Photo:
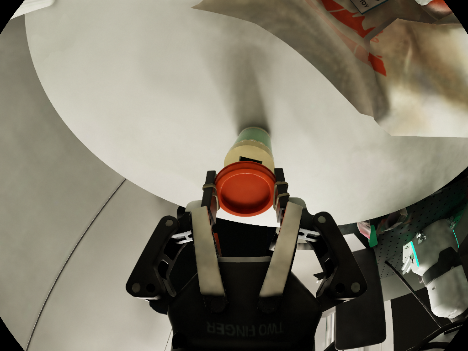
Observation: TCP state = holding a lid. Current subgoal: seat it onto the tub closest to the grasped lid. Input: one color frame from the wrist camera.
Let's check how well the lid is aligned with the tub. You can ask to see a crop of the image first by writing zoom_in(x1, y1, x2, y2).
zoom_in(200, 110, 310, 220)
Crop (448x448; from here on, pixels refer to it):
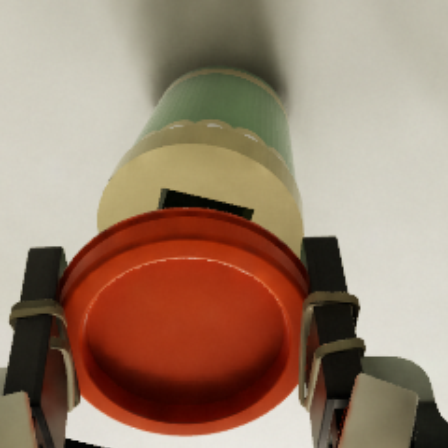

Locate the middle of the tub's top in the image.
[199, 234]

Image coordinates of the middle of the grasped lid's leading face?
[185, 323]

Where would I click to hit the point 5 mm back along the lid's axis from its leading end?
[185, 339]

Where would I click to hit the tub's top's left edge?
[96, 213]

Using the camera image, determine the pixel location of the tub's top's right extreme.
[301, 256]

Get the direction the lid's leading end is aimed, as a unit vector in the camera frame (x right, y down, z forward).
[0.04, -0.55, 0.83]

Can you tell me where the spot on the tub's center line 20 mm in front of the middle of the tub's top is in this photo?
[186, 293]

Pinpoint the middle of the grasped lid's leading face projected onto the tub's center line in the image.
[180, 319]

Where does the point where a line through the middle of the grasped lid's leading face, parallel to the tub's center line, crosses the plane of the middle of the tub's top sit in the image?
[203, 238]

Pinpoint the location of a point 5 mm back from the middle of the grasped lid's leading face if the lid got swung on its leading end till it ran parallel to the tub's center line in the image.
[181, 341]

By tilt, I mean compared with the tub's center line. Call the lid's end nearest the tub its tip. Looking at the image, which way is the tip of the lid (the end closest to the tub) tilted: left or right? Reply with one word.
left

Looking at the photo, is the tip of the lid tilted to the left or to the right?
To the left.

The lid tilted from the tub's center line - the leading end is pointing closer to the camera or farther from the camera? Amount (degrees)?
Farther, 7.4°
